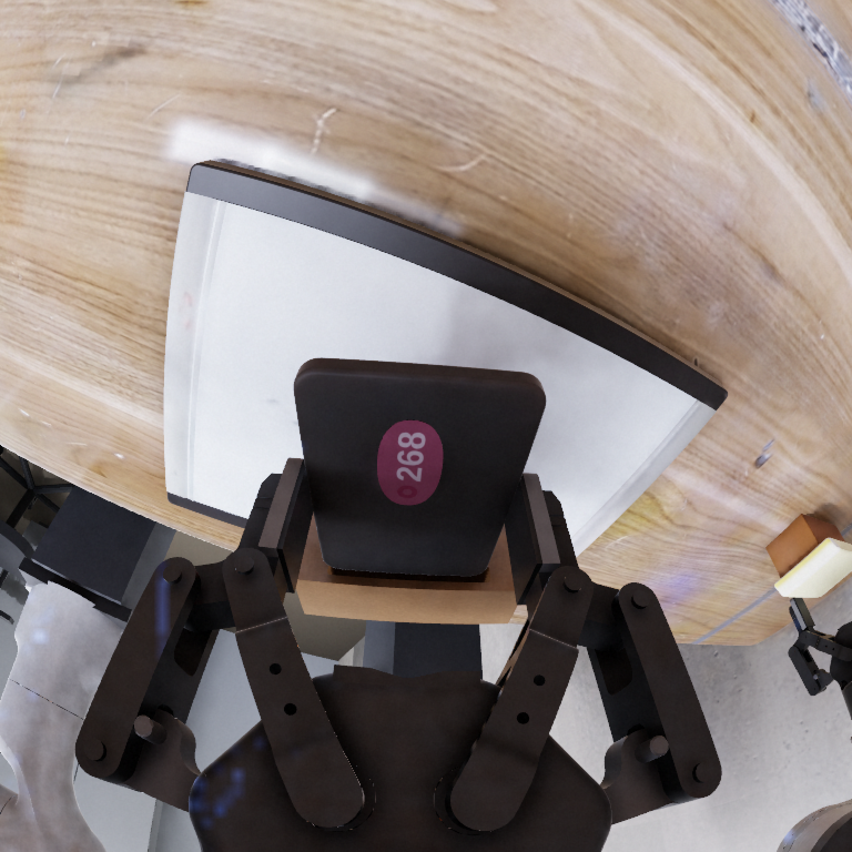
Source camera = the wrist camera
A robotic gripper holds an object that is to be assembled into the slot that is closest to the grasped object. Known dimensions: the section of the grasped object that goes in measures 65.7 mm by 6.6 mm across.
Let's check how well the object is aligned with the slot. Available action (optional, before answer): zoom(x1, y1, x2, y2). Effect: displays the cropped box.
zoom(250, 330, 570, 650)
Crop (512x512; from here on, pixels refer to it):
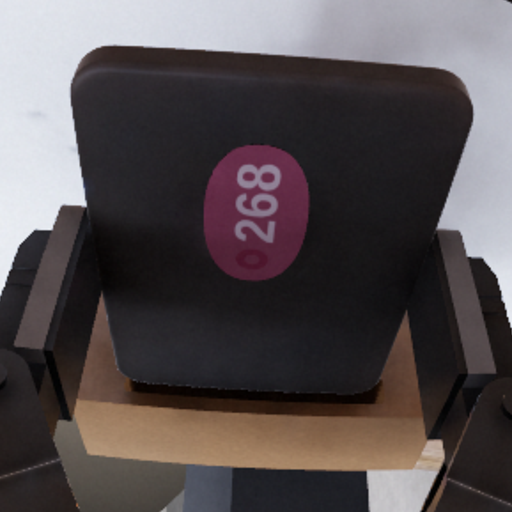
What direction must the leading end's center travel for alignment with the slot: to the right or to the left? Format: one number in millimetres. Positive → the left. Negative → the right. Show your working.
Leading end at (248, 380), slot at (255, 387)
Gap along the axis ≈ 2.0 mm
Pushed straight in, it lands at (247, 384)
Its miss has a component of 7.5 px to the left
Scale that way ≈ 3.88 px/mm
Offset = 7.5 / 3.88 = 1.9 mm
Answer: -1.9
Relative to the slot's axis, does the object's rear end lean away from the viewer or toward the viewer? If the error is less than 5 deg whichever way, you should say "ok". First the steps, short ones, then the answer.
Leading end at (248, 380)
50 mm back along its center line: (258, 260)
If it were straight, that would be at (257, 248)
The difference has a component of 10.8 px toward the viewer
At about 3.63 px/mm, that's 10.8 / 3.63 = 3.0 mm
Its rear end leans asin(3.0 / 50) = 3° that way, so its leading end points away from the viewer
Answer: ok
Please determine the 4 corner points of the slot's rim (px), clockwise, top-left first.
(128, 364), (382, 377), (385, 404), (123, 390)
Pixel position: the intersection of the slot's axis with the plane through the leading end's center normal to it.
(255, 382)
